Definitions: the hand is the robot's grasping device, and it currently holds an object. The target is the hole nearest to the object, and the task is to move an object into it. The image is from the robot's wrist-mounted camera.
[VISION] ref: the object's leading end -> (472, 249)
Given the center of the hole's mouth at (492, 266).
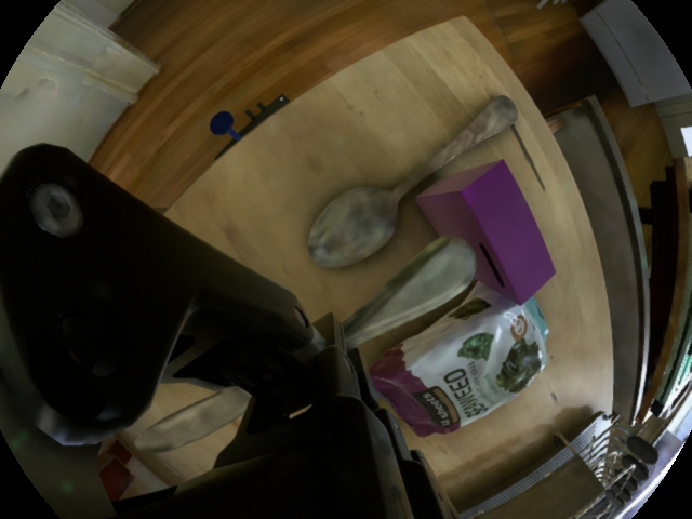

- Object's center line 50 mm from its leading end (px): (378, 317)
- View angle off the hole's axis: 71.9°
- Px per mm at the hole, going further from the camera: 0.6
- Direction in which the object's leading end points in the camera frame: [0.82, -0.57, -0.03]
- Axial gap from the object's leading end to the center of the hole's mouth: 6.4 mm
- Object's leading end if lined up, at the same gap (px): (482, 274)

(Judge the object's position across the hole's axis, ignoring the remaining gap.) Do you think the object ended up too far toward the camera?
Yes

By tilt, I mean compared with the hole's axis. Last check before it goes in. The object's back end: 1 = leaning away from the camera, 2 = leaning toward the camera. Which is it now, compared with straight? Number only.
2

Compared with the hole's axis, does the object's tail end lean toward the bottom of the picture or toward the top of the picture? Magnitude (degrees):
Up, 0.1°
